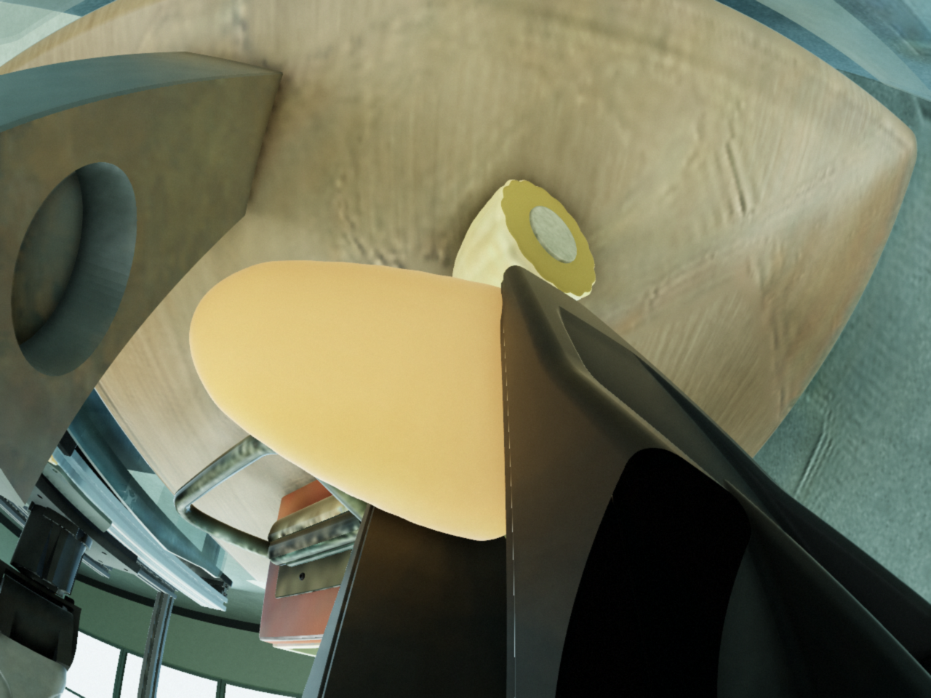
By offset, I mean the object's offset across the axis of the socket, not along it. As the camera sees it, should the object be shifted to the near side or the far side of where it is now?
the near side
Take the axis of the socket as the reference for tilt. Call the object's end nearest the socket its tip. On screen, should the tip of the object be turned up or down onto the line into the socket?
down
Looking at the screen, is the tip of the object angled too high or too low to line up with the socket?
Too high
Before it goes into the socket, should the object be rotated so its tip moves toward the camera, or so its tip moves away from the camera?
It should be rotated so its tip moves away from the camera.
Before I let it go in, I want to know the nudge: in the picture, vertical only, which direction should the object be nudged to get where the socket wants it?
Up
